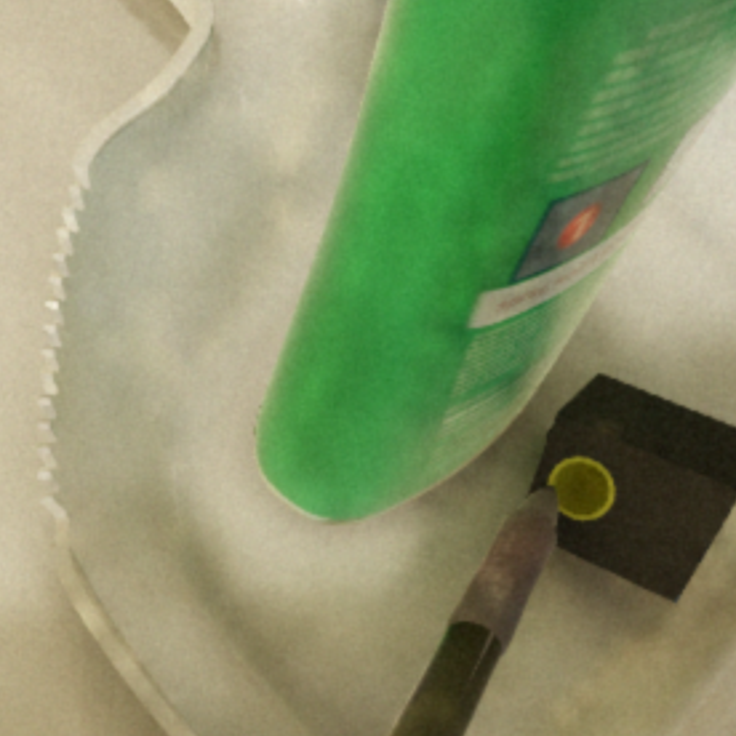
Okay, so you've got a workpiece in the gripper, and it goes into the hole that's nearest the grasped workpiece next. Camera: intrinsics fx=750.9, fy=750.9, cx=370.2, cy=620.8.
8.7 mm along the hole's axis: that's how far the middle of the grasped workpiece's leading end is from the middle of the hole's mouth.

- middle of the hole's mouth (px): (580, 489)
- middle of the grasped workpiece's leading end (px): (550, 490)
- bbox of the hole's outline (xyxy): [552, 461, 609, 515]
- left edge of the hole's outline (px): (552, 482)
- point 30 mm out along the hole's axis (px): (528, 553)
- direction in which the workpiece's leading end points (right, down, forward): [0.42, -0.64, 0.64]
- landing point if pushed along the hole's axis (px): (564, 473)

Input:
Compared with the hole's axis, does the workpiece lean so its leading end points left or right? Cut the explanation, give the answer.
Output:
left

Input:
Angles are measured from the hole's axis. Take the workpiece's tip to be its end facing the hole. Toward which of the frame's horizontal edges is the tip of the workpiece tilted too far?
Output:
Toward the top edge

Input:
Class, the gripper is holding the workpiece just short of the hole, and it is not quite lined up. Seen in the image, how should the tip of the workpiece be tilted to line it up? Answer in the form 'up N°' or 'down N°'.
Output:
down 7°

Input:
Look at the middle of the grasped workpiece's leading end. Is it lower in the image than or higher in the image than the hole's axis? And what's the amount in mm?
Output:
higher, 2.6 mm
